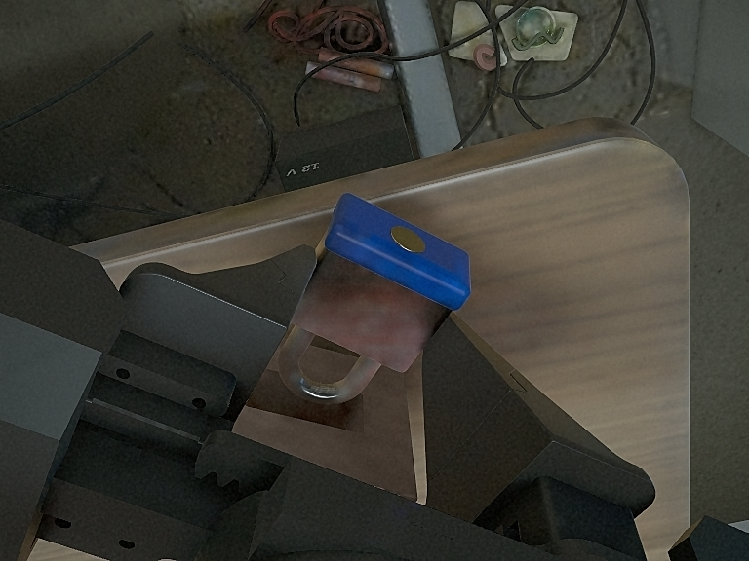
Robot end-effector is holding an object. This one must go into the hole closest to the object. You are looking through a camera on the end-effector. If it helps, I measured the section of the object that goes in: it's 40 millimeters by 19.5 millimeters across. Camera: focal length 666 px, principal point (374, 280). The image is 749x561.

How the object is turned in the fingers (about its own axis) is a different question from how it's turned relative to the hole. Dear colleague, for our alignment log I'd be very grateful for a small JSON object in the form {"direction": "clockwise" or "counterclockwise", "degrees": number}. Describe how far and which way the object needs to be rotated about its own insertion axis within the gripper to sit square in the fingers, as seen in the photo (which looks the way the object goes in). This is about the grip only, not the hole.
{"direction": "counterclockwise", "degrees": 2}
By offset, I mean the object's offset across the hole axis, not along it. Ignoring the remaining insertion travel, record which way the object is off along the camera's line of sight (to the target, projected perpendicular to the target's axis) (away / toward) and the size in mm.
Toward, 4.9 mm
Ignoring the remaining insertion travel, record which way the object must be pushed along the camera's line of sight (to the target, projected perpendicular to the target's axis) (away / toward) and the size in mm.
Away, 4.9 mm
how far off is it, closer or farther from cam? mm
closer, 4.9 mm
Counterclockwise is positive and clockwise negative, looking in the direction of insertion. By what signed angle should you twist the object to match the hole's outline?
+5°
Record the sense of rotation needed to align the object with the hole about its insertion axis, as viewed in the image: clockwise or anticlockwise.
anticlockwise
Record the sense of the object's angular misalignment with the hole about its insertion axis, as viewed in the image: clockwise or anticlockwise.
clockwise
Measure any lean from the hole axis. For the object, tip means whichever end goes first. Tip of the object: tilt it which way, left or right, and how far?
9° to the right
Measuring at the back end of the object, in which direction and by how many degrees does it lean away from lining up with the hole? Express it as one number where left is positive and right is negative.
-9°
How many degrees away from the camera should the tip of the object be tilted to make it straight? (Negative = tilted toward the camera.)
-5°
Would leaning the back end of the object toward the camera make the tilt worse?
Yes
